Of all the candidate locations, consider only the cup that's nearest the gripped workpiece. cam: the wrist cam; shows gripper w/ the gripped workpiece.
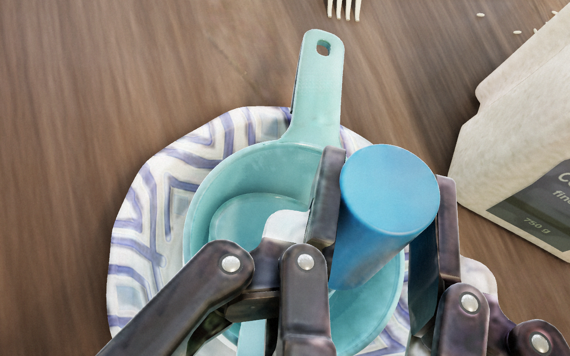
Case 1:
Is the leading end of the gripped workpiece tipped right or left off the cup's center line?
right
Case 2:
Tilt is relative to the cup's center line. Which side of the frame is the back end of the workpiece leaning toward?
Left
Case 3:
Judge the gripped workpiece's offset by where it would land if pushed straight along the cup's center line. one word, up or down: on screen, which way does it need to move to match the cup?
up
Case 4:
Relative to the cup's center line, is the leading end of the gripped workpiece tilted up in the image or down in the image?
down
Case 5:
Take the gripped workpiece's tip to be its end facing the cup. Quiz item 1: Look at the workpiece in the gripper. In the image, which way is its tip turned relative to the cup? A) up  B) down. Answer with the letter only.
B
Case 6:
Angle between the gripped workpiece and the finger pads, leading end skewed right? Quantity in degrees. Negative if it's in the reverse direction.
-1
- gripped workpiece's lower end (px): [338, 253]
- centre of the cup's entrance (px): [301, 243]
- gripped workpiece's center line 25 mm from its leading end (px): [357, 229]
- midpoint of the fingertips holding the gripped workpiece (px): [379, 180]
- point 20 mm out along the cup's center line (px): [317, 229]
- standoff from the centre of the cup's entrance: 2 mm
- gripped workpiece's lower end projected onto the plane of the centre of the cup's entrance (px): [336, 254]
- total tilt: 7°
